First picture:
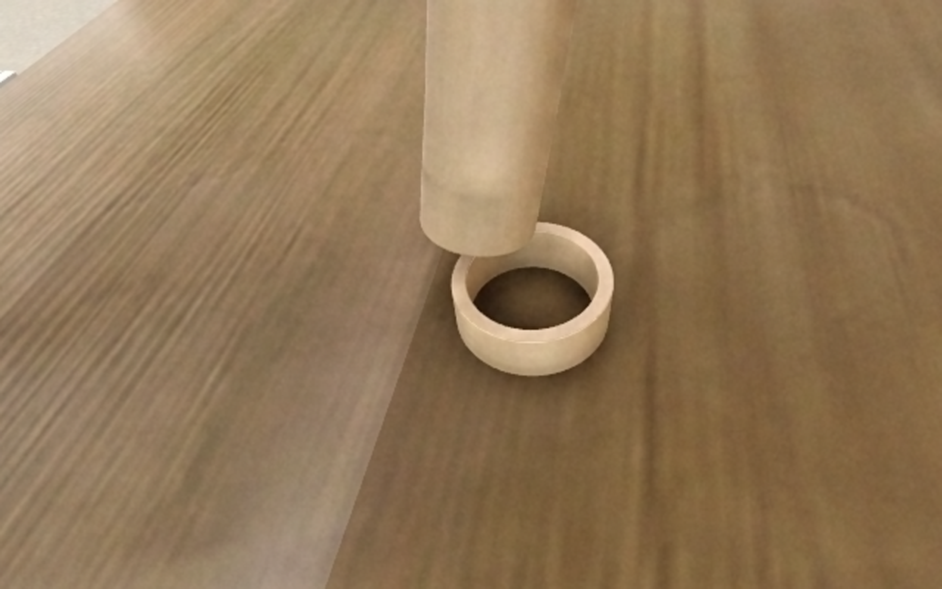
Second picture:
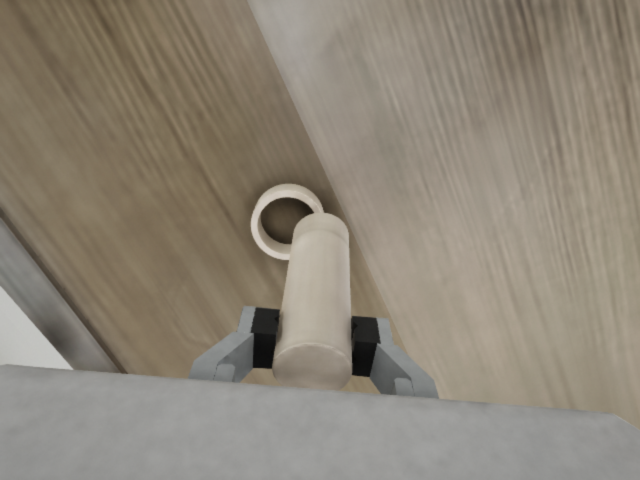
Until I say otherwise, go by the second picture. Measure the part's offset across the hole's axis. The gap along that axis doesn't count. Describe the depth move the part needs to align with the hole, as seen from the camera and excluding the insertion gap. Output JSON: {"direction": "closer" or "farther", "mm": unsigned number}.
{"direction": "closer", "mm": 1}
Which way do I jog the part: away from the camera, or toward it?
toward
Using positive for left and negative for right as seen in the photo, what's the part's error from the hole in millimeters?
-18 mm
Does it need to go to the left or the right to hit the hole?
left
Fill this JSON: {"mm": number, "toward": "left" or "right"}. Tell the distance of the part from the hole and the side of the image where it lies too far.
{"mm": 18, "toward": "right"}
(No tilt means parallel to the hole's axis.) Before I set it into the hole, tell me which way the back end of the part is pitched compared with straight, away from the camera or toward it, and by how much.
Away from the camera by 12°
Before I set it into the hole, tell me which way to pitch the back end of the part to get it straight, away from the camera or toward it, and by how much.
Toward the camera by 12°
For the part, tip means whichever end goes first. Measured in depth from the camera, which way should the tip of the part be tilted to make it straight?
Away from the camera
